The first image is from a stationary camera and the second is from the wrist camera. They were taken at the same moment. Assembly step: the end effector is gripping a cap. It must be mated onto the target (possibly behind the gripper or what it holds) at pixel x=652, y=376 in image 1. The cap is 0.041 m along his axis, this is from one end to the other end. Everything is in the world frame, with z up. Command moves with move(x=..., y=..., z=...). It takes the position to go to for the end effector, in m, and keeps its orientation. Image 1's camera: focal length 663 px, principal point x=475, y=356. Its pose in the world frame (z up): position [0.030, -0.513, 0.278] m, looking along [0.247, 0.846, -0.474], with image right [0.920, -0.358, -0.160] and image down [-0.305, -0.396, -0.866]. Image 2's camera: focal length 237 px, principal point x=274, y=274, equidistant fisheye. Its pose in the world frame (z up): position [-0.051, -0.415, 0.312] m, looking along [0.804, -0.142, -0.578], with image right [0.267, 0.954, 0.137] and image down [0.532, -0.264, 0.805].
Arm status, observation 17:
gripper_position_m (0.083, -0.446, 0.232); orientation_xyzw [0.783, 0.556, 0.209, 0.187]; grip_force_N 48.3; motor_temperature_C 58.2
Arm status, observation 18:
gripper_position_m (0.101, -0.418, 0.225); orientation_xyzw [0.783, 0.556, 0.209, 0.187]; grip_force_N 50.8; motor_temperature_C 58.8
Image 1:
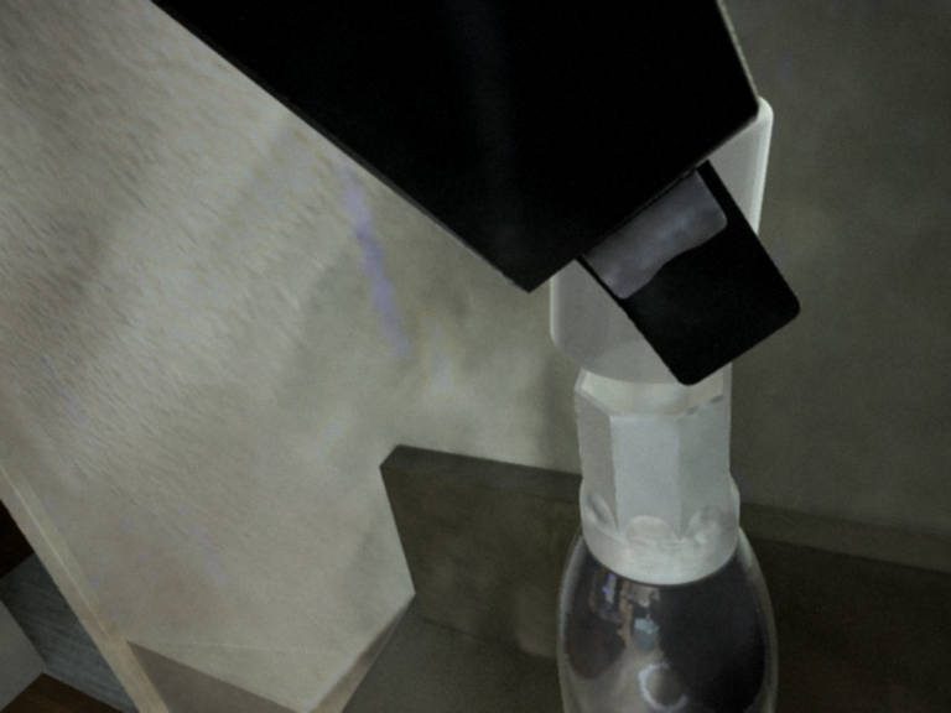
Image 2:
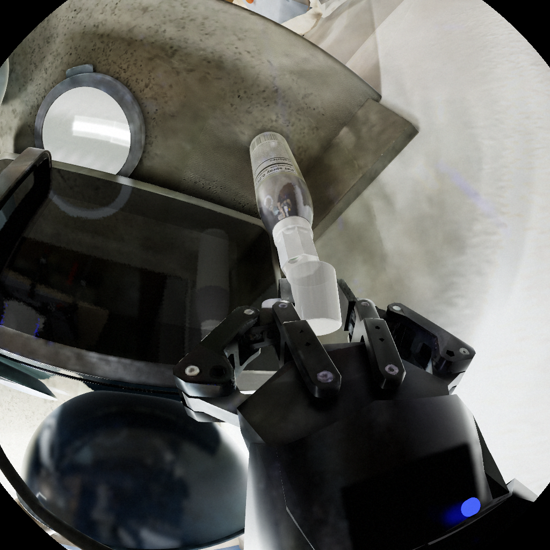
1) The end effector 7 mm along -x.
move(x=0.094, y=-0.418, z=0.225)
